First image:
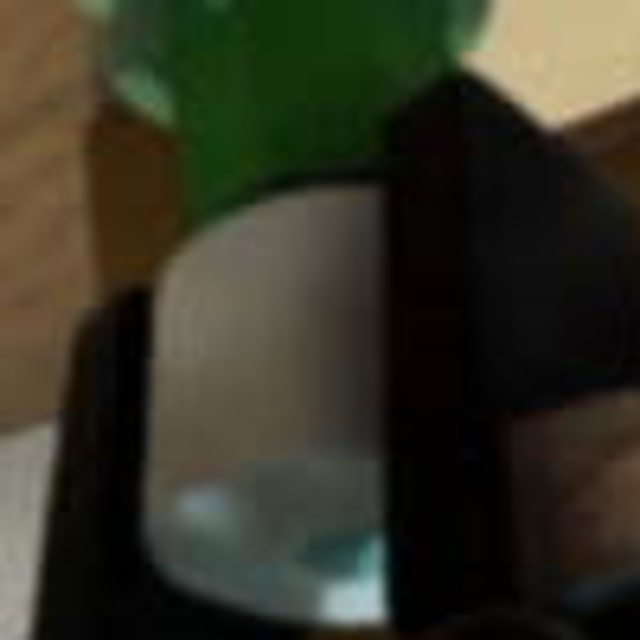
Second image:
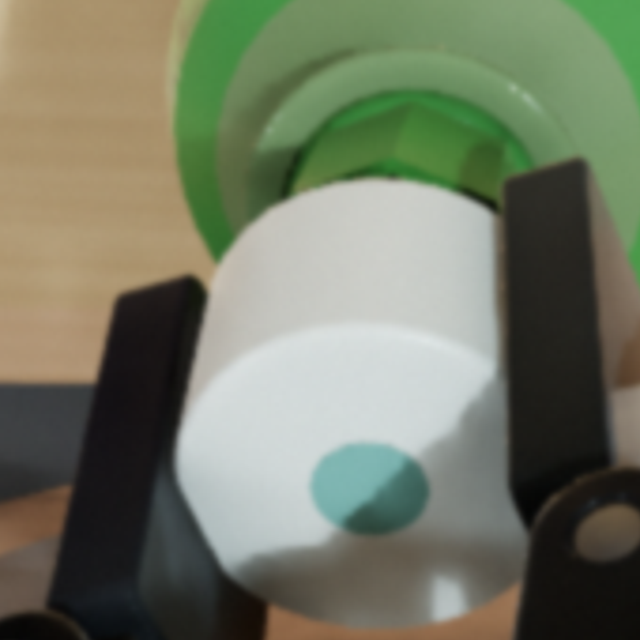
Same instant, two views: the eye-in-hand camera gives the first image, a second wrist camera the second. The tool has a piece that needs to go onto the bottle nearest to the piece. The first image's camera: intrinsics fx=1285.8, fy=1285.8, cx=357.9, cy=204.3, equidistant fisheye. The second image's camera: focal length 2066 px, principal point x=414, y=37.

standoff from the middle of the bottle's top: 6.1 mm
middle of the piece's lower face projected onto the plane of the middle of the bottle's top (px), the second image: x=393, y=296
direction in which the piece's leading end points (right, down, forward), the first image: [-0.04, -0.78, 0.62]
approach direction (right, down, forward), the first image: [-0.19, -0.88, 0.45]
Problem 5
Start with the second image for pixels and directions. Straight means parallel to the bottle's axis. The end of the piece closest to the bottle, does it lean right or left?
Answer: It leans left.
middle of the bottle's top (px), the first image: x=341, y=234
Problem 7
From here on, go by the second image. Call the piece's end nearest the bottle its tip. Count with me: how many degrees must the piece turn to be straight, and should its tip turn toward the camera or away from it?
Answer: 12 degrees, away from the camera.
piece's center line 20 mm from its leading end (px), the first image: x=364, y=546
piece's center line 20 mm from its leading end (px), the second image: x=369, y=483
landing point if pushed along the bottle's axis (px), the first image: x=339, y=233
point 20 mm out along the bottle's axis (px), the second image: x=364, y=390
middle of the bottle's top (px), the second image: x=393, y=292
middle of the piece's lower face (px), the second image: x=385, y=324
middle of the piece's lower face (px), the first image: x=353, y=304
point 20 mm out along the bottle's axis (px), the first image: x=390, y=477
